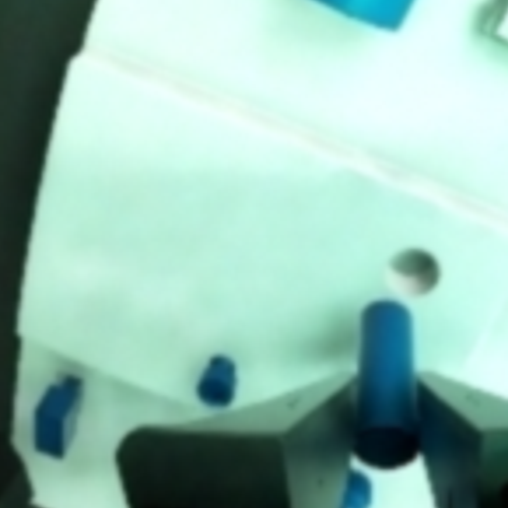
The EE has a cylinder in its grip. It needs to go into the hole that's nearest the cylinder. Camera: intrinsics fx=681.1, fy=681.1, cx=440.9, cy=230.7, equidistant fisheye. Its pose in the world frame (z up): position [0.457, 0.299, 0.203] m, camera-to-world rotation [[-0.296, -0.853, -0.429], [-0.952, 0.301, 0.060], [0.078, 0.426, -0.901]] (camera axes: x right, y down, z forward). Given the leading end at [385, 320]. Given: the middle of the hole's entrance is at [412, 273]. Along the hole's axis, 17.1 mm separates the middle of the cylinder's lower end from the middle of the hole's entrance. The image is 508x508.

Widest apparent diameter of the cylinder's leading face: 54 px
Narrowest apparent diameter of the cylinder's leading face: 42 px
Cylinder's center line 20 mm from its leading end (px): [385, 367]
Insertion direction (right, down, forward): [-0.08, -0.43, 0.90]
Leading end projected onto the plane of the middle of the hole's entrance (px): [385, 290]
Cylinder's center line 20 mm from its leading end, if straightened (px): [386, 361]
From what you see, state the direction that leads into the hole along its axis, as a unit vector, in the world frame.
[0.00, 0.00, -1.00]
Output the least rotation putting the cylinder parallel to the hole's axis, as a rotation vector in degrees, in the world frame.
[2, 5, 0]
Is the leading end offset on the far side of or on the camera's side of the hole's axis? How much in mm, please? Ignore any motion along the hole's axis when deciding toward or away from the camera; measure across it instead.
5 mm to the far side
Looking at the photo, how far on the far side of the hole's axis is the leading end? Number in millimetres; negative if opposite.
5
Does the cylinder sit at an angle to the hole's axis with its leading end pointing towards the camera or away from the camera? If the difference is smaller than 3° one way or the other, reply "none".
Towards
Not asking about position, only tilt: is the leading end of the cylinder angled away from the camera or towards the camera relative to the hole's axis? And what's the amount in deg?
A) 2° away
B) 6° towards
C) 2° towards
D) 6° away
B
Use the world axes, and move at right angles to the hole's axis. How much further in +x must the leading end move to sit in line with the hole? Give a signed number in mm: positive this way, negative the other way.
3
